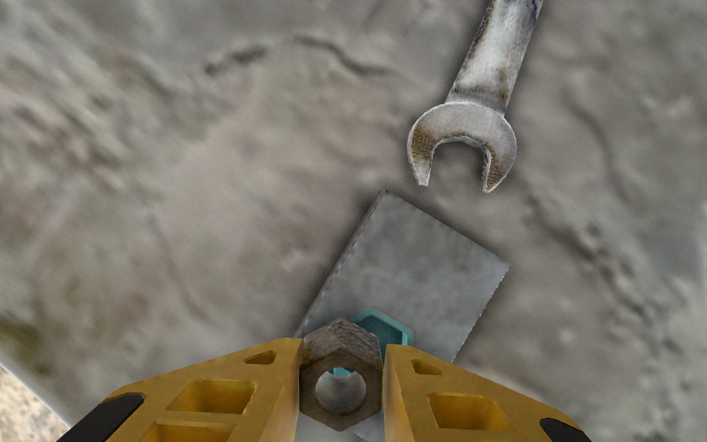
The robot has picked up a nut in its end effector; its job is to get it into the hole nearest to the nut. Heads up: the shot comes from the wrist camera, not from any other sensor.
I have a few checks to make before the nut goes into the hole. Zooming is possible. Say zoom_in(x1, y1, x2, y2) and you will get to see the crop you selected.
zoom_in(230, 232, 440, 442)
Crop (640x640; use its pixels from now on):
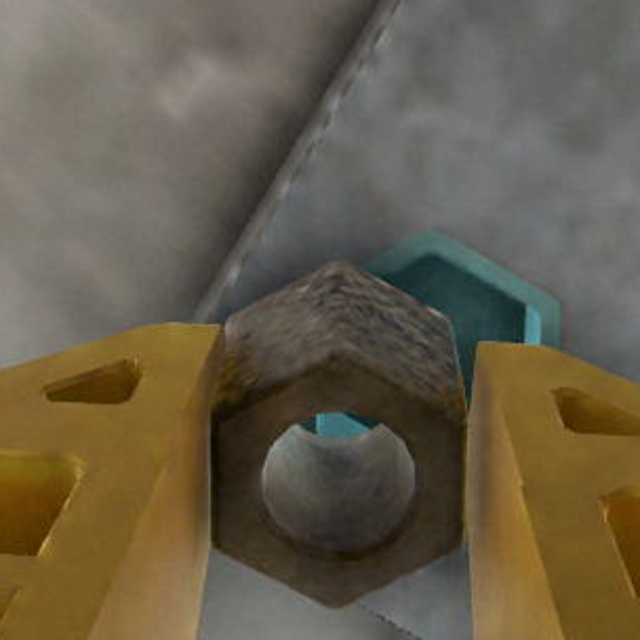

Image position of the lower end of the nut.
(338, 379)

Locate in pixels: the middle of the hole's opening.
(428, 375)

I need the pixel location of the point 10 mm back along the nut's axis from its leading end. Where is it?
(339, 451)

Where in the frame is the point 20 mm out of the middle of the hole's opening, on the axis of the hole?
(448, 481)

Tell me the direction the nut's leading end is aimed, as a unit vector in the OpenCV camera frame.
[-0.03, -0.20, 0.98]

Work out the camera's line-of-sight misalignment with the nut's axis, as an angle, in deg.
29°

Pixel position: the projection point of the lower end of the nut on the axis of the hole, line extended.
(434, 407)

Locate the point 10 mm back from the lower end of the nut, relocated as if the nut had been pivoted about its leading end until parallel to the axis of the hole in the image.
(338, 431)

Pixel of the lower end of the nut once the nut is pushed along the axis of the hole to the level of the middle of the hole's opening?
(338, 348)

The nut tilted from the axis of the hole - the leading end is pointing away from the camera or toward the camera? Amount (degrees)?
Toward, 8°

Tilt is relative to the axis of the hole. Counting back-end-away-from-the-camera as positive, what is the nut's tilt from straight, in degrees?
8 degrees

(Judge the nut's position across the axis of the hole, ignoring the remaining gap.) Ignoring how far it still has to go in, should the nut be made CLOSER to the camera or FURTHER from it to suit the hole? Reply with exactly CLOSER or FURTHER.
FURTHER

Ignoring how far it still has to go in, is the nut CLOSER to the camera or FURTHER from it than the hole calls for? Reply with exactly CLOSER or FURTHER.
CLOSER
